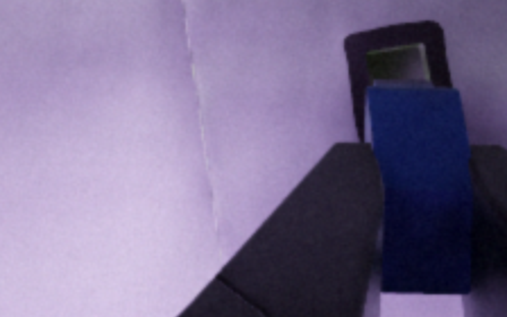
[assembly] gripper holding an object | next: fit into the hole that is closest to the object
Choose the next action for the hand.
Swing the object's back end 3 degrees left and 14 degrees up in the image, pivoting on its leading end. Turn it 11 degrees counterclockwise, as seen from its back end. Shift the object 1.2 mm right and 3.6 mm up in the image. Then slide it straight in.
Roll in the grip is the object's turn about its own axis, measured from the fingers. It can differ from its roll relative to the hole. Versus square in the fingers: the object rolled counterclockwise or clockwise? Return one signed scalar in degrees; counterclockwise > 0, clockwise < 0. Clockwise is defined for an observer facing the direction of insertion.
0
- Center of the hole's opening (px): x=408, y=126
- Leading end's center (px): x=400, y=159
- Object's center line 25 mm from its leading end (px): x=425, y=238
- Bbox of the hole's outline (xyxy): [363, 41, 454, 213]
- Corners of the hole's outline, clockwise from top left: x=363, y=51, x=424, y=41, x=454, y=203, x=391, y=213
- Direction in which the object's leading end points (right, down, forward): [0.01, -0.10, 0.99]
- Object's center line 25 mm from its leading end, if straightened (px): x=412, y=173
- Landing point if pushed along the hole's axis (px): x=398, y=156
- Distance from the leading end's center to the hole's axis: 3.8 mm
